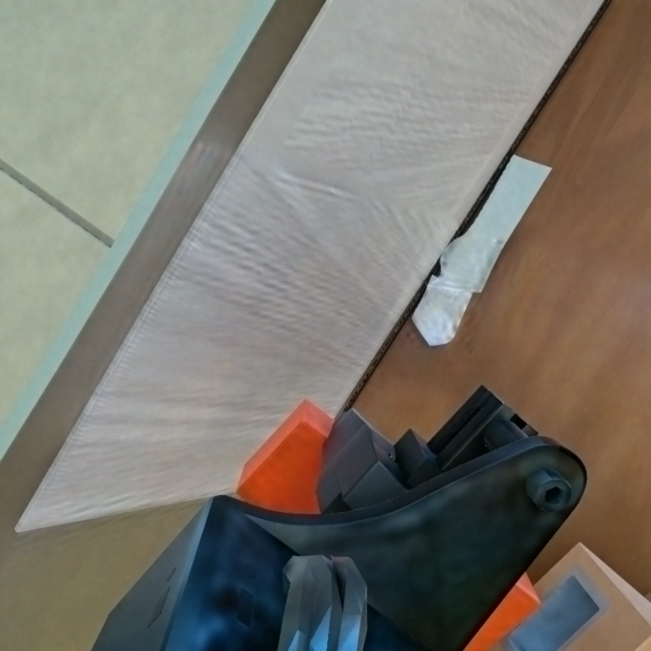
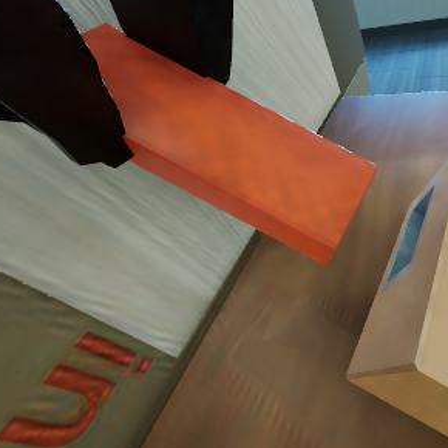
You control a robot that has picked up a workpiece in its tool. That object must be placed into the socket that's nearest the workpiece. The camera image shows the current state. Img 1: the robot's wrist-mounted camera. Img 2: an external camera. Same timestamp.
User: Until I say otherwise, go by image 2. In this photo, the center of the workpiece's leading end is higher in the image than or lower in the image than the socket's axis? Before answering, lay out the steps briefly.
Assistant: Leading end at (353, 215), socket at (411, 231)
Gap along the axis ≈ 17.5 mm
Pushed straight in, it lands at (410, 246)
Its miss has a component of 13.7 px down in the image
Scale that way ≈ 3.52 px/mm
Offset = 13.7 / 3.52 = 3.9 mm
=> lower

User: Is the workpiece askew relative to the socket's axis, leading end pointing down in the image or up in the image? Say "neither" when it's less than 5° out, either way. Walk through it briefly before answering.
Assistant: Leading end at (353, 215)
50 mm back along its center line: (192, 130)
If it were straight, that would be at (195, 130)
The difference has a component of 1.4 px down in the image
At about 3.61 px/mm, that's 1.4 / 3.61 = 0.4 mm
Its rear end leans asin(0.4 / 50) = 0° that way
=> neither

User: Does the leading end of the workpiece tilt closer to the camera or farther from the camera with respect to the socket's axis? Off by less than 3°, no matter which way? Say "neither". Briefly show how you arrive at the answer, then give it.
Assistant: Leading end at (353, 215)
50 mm back along its center line: (192, 130)
If it were straight, that would be at (195, 130)
The difference has a component of 2.6 px closer to the camera
At about 2.49 px/mm, that's 2.6 / 2.49 = 1.0 mm
Its rear end leans asin(1.0 / 50) = 1° that way, so its leading end points farther from the camera
=> neither

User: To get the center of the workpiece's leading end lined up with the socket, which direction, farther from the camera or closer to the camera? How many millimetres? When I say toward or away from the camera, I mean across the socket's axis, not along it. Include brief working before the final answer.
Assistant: Image 2: leading end at (353, 215), socket at (411, 231)
Image 1: leading end at (498, 615), socket at (551, 623)
Let g be the gap along the axis, d the offset away from image 2's camera, and s the offset downward in image 2
s ≈ 3.9 mm
In image 2 it looks 15.7 mm out along the axis: 0.98 g + 0.21 d - 0.01 s = 15.7
In image 1 it looks 7.8 mm across the axis (down is positive): -0.82 d + 0.57 s = 7.8
Solving: g = 17.5 mm, d = -6.8 mm
=> farther, 6.8 mm

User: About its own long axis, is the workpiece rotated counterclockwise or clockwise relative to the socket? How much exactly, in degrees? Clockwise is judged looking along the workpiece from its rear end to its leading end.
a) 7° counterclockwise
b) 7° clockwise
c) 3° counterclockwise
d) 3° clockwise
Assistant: b
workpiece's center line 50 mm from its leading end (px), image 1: (373, 521)
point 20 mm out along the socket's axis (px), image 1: (506, 587)
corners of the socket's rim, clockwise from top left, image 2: (435, 183), (410, 262), (386, 282), (412, 210)
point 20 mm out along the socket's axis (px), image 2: (352, 199)
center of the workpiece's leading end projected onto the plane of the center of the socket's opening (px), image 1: (538, 647)
